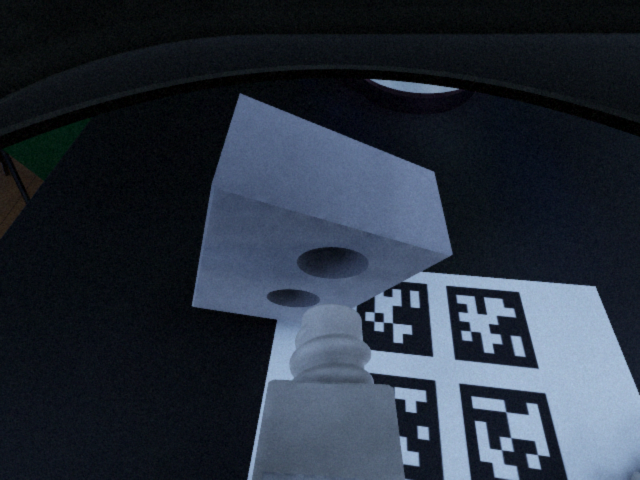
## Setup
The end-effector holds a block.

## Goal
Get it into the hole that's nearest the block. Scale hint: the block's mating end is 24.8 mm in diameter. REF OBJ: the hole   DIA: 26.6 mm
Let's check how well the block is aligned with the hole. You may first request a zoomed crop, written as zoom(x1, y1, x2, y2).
zoom(140, 180, 440, 480)
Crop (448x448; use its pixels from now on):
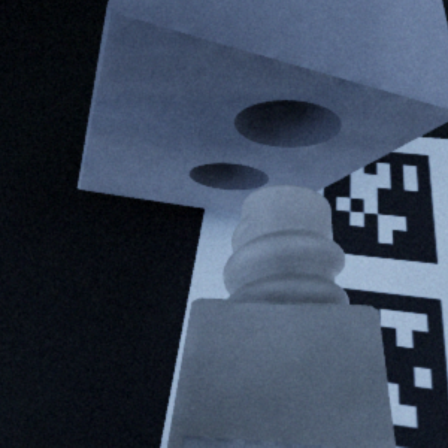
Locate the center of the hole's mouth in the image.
[287, 126]
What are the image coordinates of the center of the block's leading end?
[286, 207]
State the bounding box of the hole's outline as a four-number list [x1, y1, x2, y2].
[234, 100, 341, 147]
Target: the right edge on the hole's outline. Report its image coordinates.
[341, 127]
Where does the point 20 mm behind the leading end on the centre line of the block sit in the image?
[284, 300]
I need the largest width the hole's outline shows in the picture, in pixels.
107
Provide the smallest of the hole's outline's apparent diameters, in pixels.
47
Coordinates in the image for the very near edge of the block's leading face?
[286, 183]
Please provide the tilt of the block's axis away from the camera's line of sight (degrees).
60
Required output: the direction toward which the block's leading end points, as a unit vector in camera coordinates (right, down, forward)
[0.05, -0.70, 0.72]
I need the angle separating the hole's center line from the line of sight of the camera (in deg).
64
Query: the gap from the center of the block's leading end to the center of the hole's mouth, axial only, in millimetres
20.1
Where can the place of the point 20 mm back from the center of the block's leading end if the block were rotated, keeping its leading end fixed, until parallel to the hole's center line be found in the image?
[284, 306]
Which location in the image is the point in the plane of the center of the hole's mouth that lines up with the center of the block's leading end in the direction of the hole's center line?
[287, 127]
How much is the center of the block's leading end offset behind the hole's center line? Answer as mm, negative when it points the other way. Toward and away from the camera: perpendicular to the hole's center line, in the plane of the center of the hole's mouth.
0.8
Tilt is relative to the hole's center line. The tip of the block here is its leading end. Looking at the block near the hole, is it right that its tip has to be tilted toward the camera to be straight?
Yes
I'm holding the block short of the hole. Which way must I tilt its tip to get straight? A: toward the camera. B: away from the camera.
A
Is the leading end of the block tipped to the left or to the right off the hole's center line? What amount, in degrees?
0 degrees
